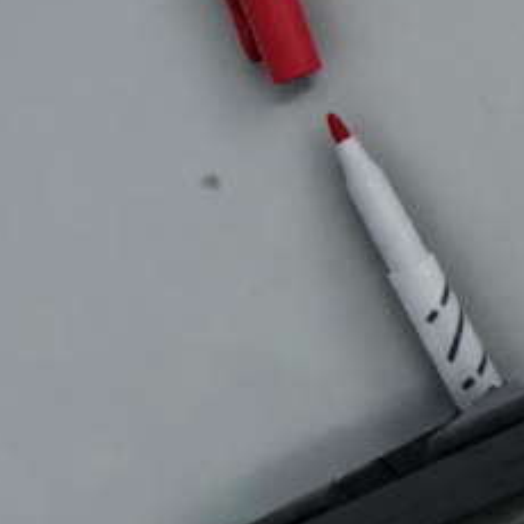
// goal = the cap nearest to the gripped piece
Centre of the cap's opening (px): (298, 77)
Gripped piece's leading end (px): (329, 112)
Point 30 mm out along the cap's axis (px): (348, 213)
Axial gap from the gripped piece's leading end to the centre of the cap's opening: 9 mm
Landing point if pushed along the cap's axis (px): (314, 71)
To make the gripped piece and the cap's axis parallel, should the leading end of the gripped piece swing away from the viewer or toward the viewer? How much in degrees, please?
7° toward
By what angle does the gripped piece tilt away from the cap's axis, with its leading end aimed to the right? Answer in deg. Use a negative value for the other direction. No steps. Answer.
-8
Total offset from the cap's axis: 4 mm
